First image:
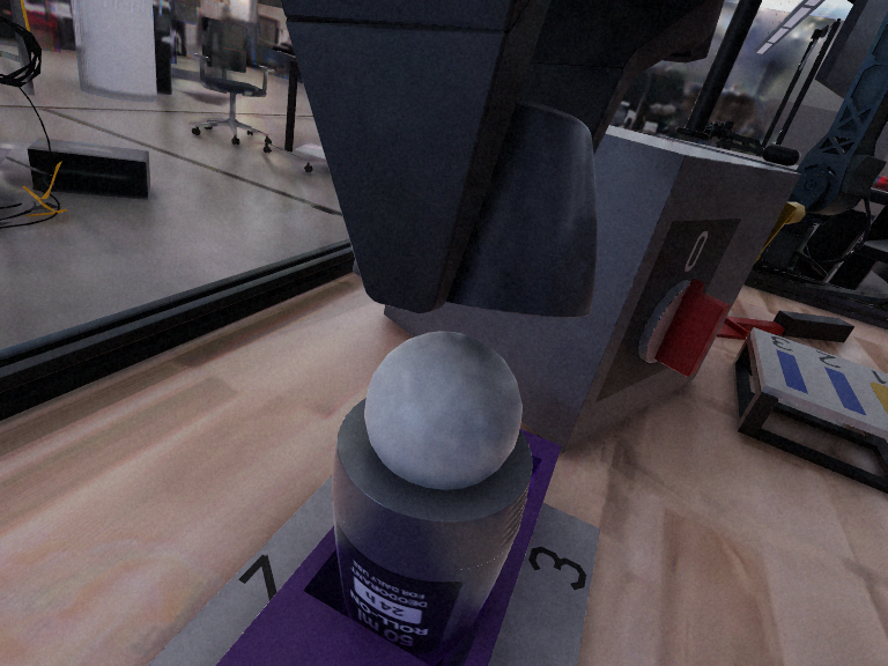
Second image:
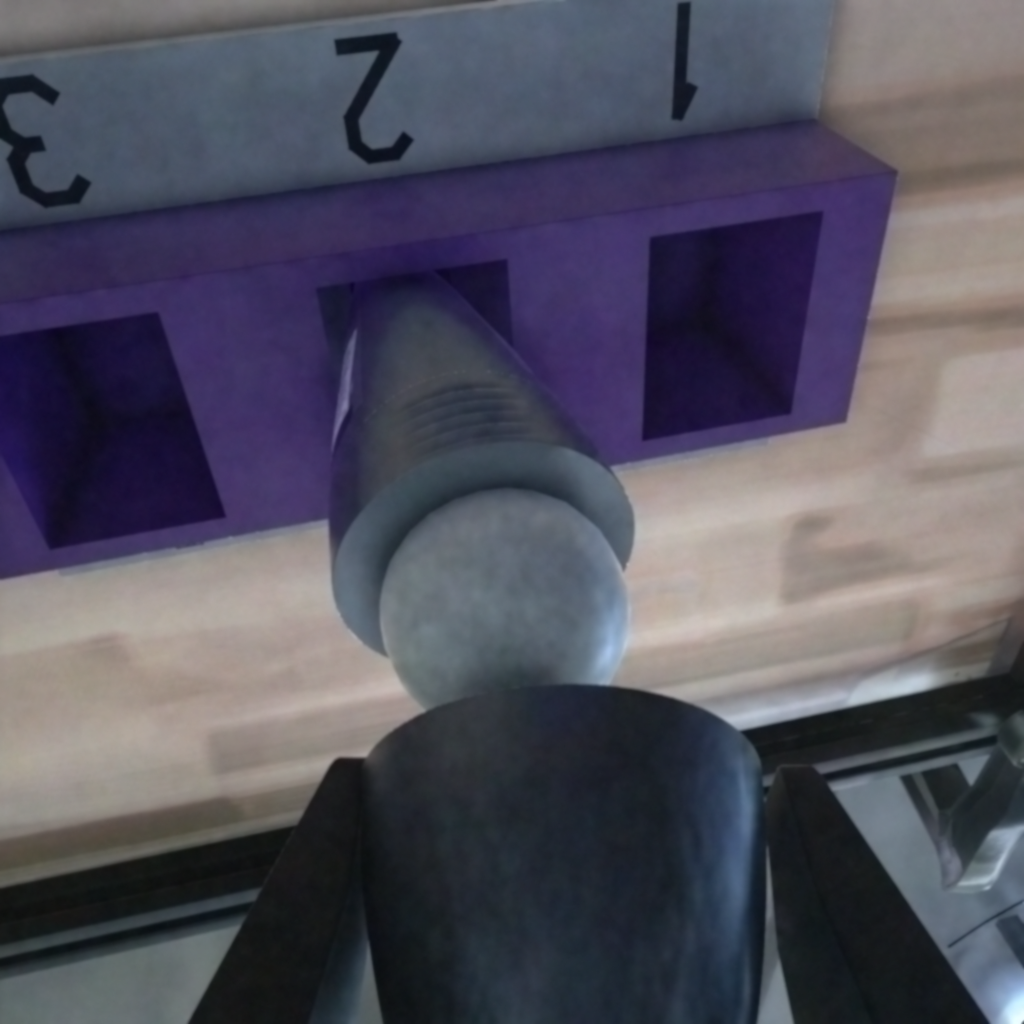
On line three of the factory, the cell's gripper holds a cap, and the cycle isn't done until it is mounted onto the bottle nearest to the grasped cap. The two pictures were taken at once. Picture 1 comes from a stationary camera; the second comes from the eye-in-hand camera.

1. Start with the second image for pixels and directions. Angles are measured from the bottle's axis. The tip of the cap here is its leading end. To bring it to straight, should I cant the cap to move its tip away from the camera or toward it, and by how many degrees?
Tip away from the camera, 6°
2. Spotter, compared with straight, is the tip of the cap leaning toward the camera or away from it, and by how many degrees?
Toward the camera, 6°
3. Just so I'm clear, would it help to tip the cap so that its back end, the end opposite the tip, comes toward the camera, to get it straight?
Yes
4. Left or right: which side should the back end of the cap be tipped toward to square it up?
Right
